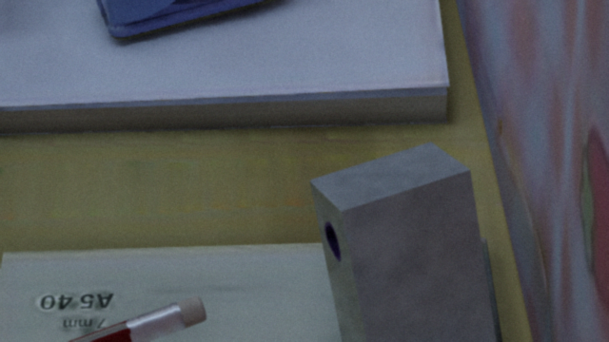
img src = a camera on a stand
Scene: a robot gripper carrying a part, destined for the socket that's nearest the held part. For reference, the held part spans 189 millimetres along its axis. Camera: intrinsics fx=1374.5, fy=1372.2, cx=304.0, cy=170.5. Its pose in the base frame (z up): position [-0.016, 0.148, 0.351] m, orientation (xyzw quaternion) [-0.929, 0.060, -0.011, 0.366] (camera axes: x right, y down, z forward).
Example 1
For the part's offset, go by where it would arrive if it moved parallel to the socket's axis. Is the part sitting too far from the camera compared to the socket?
Yes
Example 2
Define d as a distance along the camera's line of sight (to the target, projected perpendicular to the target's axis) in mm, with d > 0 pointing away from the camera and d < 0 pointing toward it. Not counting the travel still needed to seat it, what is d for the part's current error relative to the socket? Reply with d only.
7.0
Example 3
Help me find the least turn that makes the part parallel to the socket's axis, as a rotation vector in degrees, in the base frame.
[0, 1, -1]
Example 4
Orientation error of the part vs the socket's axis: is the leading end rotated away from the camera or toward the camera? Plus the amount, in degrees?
Toward, 0.6°
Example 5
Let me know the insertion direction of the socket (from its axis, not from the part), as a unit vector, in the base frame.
[0.96, 0.26, 0.00]
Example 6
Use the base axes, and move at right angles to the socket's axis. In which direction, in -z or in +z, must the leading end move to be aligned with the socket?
+z
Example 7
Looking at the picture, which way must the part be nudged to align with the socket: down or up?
Up
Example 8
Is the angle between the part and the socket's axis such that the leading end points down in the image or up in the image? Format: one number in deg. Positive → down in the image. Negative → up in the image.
-1.6
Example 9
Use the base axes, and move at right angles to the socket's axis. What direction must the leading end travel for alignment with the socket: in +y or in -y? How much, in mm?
0.0 mm
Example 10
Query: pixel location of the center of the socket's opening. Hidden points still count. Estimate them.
x=332, y=240
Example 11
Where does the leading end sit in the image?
x=202, y=306
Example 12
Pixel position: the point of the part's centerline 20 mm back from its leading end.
x=125, y=334
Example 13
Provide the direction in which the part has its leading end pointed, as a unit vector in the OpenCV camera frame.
[0.92, -0.32, 0.23]
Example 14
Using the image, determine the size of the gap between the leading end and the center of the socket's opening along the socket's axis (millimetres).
34.7 mm
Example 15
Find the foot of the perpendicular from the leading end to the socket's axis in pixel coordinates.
x=199, y=284
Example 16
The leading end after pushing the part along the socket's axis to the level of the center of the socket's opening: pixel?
x=333, y=263
